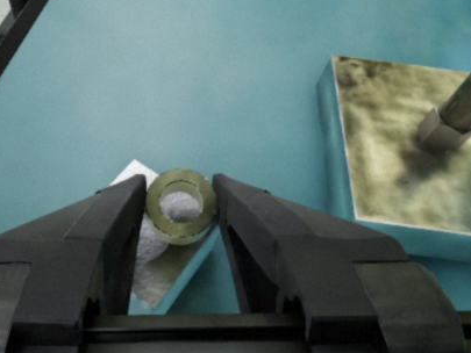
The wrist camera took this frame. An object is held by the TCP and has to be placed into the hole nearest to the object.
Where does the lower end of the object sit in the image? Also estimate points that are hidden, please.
(179, 211)

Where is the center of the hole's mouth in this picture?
(136, 228)

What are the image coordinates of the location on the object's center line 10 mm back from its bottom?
(181, 203)

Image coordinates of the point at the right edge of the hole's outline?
(172, 233)

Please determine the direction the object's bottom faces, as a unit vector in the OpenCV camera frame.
[-0.02, 0.39, 0.92]

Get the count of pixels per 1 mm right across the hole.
2.7

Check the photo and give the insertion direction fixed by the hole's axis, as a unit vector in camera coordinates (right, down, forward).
[-0.07, 0.57, 0.82]

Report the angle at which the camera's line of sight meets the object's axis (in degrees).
16.8°

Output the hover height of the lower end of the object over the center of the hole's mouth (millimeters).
6 mm

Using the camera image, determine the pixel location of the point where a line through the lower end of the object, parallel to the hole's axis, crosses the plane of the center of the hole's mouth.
(178, 218)

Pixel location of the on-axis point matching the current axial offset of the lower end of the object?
(136, 221)

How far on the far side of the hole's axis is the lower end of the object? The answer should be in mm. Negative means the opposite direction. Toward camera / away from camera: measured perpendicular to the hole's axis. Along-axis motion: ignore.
+6

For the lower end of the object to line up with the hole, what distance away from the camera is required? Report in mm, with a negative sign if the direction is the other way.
-6

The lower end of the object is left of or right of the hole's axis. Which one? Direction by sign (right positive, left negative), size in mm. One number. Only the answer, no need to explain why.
+15

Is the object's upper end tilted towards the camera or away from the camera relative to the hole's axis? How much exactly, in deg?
towards, 12.0°
